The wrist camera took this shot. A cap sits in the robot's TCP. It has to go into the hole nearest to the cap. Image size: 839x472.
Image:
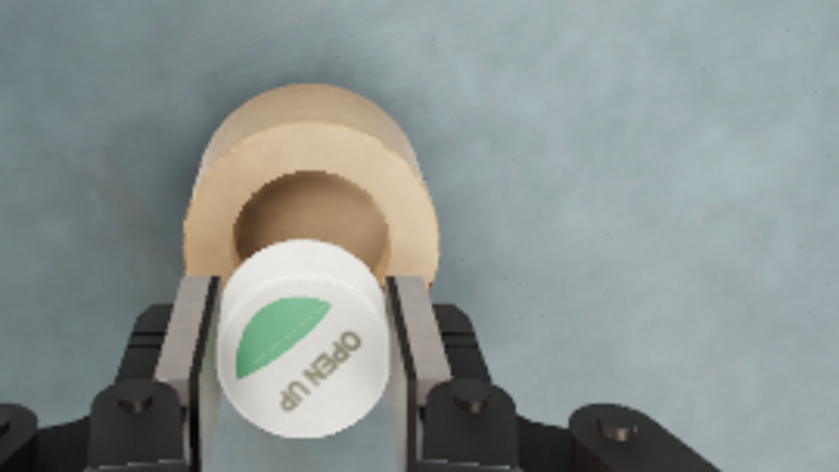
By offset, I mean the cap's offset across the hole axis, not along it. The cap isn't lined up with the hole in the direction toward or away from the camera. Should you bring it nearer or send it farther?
Nearer

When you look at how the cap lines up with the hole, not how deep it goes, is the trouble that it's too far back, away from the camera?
Yes

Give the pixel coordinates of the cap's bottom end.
x=302, y=319

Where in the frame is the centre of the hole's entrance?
x=310, y=247

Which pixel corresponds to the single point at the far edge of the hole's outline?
x=312, y=322

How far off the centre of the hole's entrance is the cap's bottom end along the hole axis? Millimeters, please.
18 mm

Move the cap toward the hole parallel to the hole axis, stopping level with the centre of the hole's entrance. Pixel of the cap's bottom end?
x=302, y=276
